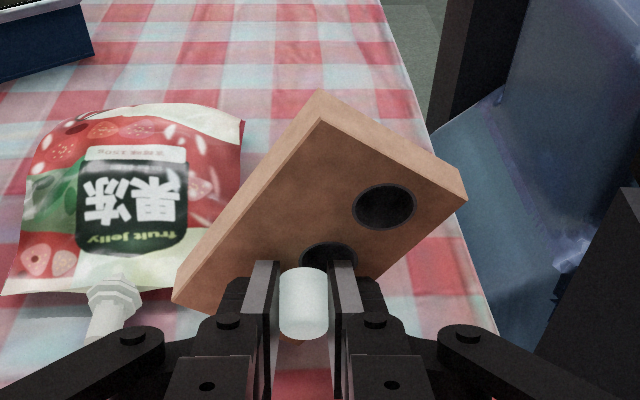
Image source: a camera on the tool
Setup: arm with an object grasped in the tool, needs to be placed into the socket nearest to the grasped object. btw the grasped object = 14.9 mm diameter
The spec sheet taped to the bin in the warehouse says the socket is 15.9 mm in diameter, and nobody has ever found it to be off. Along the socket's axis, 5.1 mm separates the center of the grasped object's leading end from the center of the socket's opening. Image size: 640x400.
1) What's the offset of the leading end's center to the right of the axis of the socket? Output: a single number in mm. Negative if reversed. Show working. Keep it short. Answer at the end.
Leading end at (304, 279), socket at (328, 261)
Gap along the axis ≈ 5.1 mm
Pushed straight in, it lands at (304, 266)
Its miss has a component of 24.2 px to the left
Scale that way ≈ 3.35 px/mm
Offset = 24.2 / 3.35 = 7.2 mm
=> -7.2
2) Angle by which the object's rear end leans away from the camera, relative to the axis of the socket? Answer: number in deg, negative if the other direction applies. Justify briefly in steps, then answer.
If it were straight, the object would be seen about 51° from end-on
It's seen about 61° from end-on
Its rear end leans 61 - 51 = 10° further from the camera, so its leading end points nearer to the camera
=> +10
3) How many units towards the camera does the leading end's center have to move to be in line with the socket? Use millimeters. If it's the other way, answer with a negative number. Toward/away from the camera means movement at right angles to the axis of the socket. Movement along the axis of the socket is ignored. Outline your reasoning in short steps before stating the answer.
Leading end at (304, 279), socket at (328, 261)
Gap along the axis ≈ 5.1 mm
Pushed straight in, it lands at (304, 266)
Its miss has a component of 3.3 px further from the camera
Scale that way ≈ 2.19 px/mm
Offset = 3.3 / 2.19 = 1.5 mm
=> +1.5
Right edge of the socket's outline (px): (355, 260)
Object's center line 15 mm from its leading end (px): (303, 327)
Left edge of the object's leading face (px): (278, 279)
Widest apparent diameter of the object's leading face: 51 px
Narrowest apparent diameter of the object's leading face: 25 px
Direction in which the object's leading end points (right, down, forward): [-0.01, -0.79, 0.61]
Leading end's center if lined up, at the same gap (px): (329, 275)
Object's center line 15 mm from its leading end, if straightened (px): (305, 322)
